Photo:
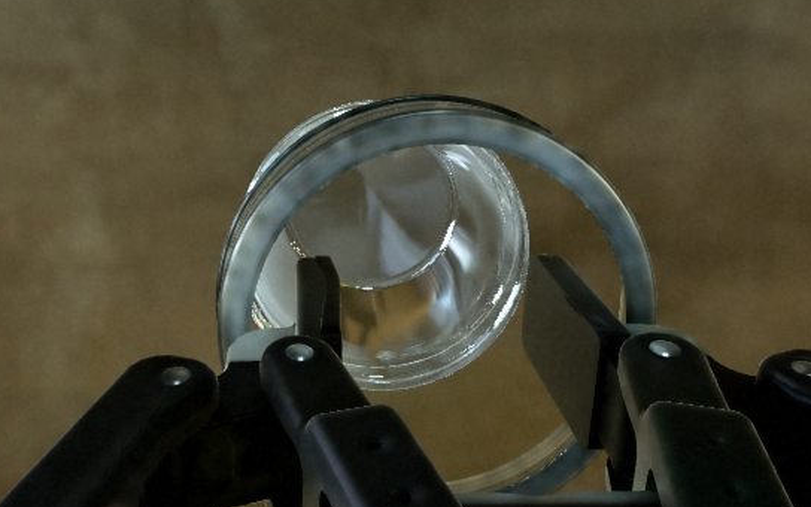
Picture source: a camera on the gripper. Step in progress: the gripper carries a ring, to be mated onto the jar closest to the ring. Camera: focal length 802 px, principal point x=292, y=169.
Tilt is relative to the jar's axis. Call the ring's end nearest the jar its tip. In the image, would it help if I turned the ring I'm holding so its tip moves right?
Yes
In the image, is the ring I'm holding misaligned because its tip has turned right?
No
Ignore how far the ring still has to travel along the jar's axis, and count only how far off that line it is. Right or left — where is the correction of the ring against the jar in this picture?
Left
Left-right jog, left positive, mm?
5.9 mm
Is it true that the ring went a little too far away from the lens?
No
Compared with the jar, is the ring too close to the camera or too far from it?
Too close
